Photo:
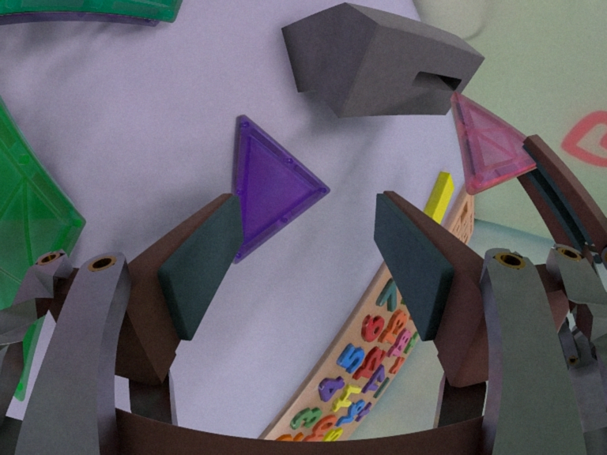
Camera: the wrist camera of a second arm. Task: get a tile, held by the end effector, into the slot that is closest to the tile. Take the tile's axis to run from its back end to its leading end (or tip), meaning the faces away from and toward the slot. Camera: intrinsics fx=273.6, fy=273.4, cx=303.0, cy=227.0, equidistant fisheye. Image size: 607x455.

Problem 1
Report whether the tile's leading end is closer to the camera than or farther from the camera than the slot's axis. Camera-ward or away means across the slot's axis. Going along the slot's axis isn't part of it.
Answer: Farther
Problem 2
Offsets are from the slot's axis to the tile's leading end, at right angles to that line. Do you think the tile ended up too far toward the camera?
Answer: No
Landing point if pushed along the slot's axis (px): [440, 83]
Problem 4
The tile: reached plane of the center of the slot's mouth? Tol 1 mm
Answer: No
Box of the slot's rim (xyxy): [410, 71, 462, 91]
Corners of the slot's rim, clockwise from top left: [418, 71], [462, 79], [454, 91], [410, 86]
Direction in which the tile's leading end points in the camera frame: [-0.42, -0.81, 0.42]
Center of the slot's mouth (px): [438, 82]
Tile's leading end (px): [452, 95]
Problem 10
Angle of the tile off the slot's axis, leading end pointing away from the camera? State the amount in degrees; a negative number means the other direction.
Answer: +1
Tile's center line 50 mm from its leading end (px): [521, 166]
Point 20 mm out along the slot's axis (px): [464, 107]
